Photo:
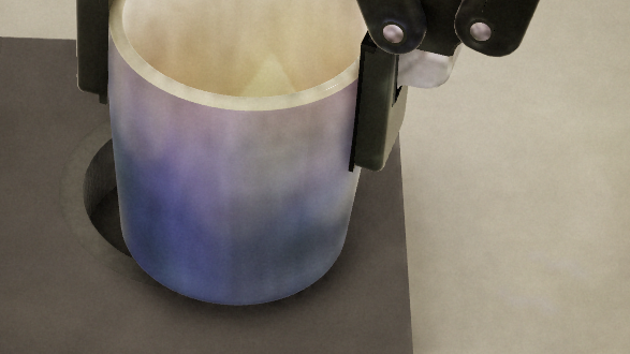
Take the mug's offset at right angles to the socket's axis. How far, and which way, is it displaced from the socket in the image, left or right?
8.1 mm right
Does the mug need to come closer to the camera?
No.
